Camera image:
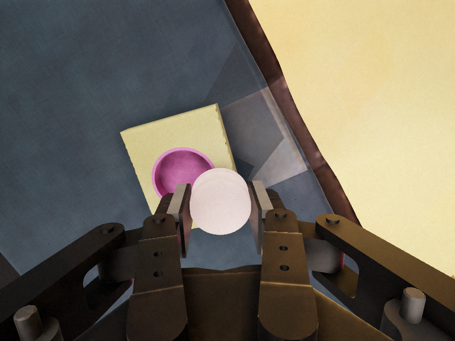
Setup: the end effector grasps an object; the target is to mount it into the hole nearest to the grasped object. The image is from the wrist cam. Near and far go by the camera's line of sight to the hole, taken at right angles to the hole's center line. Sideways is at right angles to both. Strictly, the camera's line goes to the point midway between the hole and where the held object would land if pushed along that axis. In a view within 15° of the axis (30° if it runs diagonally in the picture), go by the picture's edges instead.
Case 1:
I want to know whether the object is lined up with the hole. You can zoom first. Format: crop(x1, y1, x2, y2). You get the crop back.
crop(110, 70, 340, 300)
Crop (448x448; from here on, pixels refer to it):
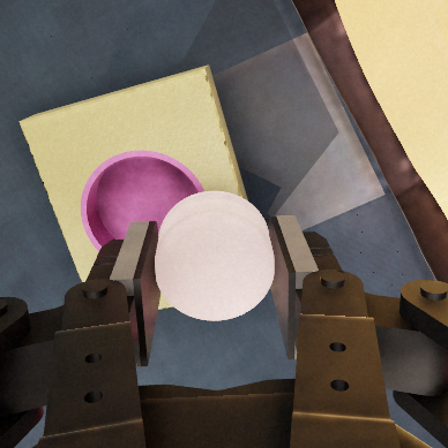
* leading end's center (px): [214, 243]
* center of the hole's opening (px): [144, 213]
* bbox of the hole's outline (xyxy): [86, 156, 203, 268]
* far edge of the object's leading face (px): [194, 289]
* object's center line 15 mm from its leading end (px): [214, 266]
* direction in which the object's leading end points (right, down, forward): [-0.04, -0.34, 0.94]
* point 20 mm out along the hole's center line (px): [129, 239]
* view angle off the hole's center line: 23 degrees
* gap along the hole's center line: 3.1 mm
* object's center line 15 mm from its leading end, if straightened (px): [209, 264]
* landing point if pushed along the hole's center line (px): [215, 238]
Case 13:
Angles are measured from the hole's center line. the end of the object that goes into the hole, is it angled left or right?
left
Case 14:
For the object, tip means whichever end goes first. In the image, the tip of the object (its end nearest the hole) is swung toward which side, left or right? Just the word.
left
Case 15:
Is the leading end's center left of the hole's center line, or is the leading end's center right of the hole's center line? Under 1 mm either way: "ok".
right
